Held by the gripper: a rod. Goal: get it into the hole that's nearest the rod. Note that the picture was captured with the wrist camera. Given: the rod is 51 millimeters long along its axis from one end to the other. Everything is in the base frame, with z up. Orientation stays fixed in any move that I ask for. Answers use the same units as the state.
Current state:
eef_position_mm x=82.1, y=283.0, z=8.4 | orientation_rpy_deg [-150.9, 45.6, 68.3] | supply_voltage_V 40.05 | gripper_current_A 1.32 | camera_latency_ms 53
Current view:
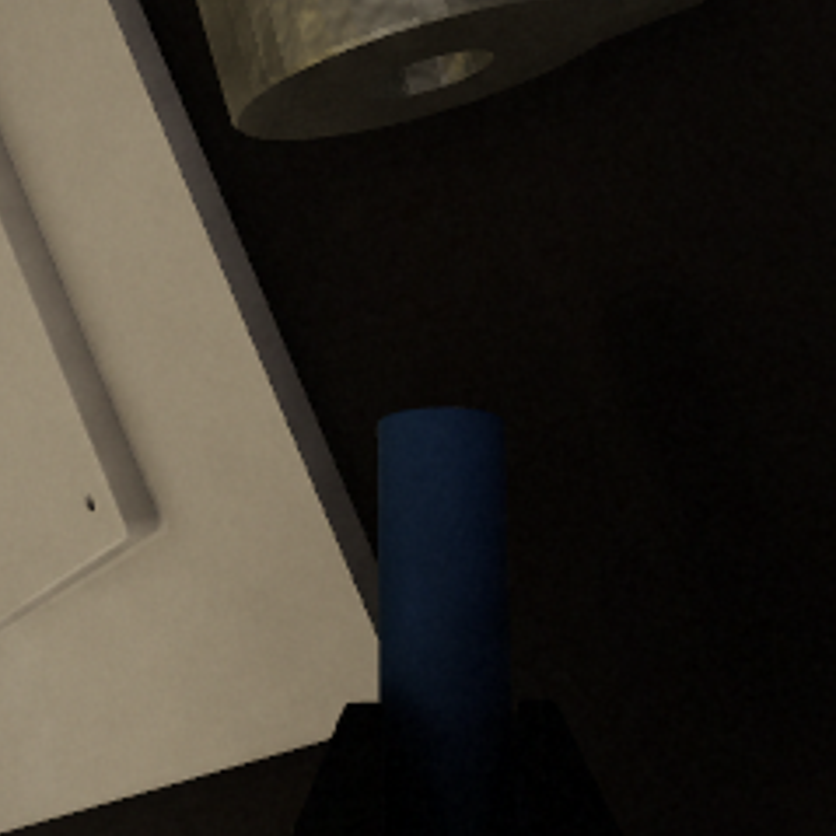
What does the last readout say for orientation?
[-150.9, 45.6, 68.3]
